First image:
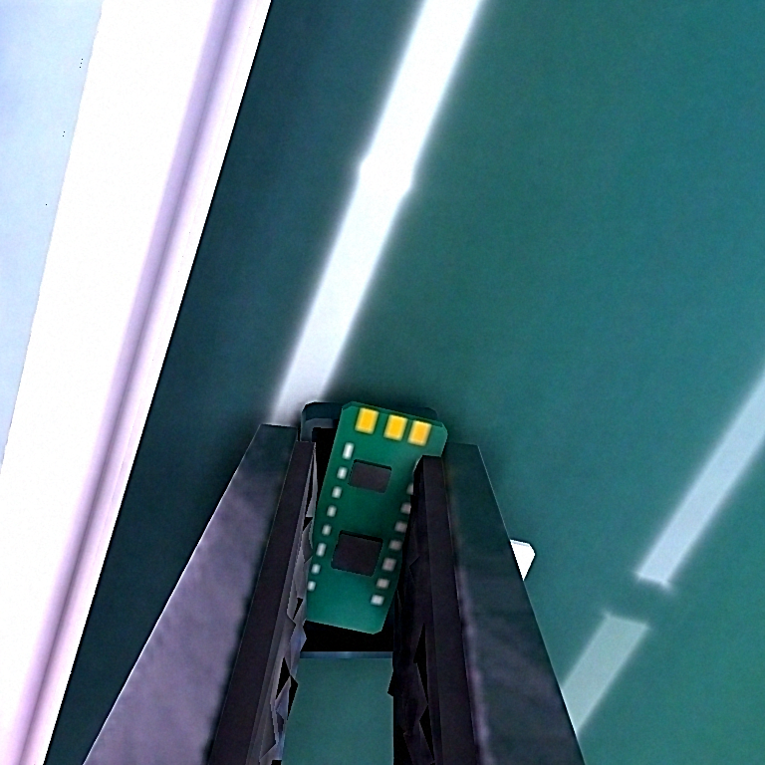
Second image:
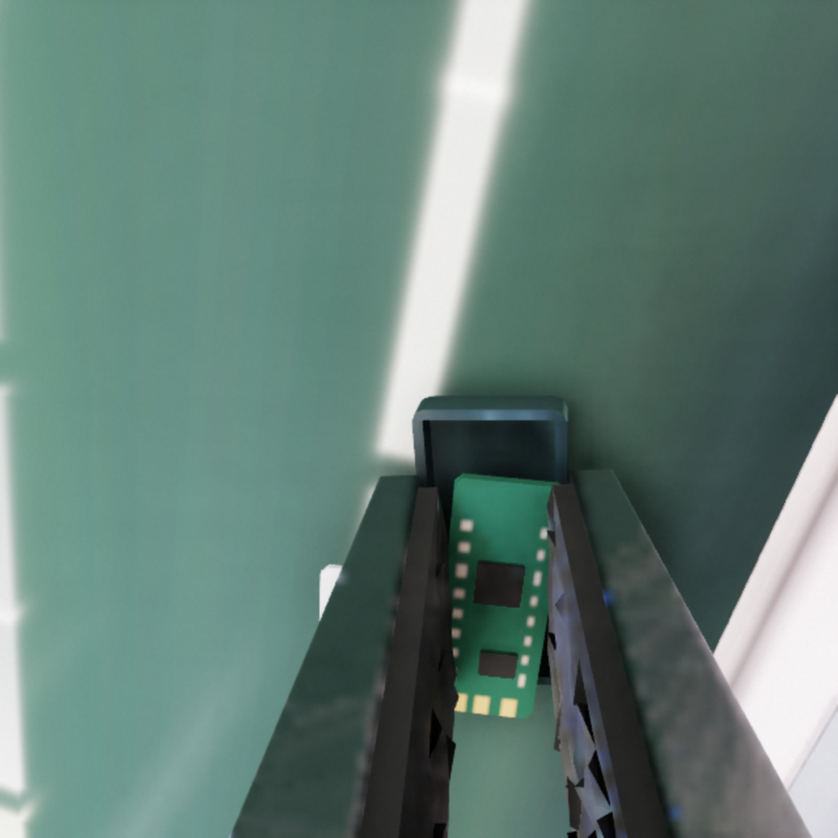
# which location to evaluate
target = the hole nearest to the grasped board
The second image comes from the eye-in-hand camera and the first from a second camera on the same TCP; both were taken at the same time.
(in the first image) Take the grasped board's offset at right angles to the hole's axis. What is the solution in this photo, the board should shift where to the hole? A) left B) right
A
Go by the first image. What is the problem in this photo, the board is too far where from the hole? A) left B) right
B
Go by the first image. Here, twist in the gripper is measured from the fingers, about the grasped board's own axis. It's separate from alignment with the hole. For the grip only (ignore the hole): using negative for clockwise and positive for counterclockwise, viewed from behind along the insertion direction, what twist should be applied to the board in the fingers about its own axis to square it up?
8°
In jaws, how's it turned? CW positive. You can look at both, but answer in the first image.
+8°
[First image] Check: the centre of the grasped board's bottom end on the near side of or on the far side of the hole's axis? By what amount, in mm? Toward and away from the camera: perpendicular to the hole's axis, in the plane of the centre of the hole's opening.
Near side, 4 mm
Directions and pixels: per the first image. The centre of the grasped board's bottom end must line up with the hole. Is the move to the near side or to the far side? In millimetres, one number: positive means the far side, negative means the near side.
4
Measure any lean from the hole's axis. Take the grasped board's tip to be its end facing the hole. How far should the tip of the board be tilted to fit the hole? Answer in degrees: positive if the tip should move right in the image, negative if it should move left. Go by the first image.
-8°
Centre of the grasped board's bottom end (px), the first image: [363, 522]
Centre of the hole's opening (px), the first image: [360, 548]
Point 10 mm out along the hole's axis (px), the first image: [368, 610]
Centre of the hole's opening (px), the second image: [493, 555]
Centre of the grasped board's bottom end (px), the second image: [495, 599]
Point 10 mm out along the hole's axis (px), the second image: [481, 615]
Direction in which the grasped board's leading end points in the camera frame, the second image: [0.08, -0.35, 0.93]
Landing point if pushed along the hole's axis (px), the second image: [496, 592]
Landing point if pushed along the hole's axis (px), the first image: [362, 515]
